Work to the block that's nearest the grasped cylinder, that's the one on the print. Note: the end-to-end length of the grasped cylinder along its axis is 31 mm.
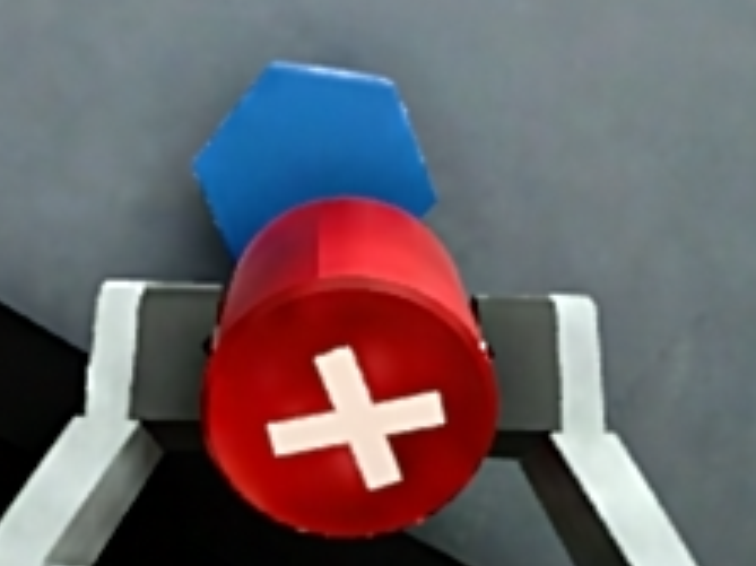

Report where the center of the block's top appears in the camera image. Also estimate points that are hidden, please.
(315, 181)

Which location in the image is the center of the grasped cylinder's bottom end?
(345, 309)

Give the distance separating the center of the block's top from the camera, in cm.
12.1 cm

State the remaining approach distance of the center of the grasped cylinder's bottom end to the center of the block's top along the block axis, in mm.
Can't tell exactly from nearly end-on: roughly 0 to 11 mm. A look from the side would settle it.

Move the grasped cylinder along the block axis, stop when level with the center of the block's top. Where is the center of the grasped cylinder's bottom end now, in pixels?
(344, 303)

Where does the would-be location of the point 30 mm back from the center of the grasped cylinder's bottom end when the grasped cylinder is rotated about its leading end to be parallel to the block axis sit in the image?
(355, 393)

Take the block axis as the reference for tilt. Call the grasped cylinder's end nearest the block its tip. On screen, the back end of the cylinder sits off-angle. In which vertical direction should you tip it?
Up

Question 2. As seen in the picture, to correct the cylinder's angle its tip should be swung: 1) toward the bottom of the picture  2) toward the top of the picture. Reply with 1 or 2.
1

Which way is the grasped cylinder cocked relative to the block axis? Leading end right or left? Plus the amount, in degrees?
right, 1.1°

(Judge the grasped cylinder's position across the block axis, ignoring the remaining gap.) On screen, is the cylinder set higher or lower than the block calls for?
lower
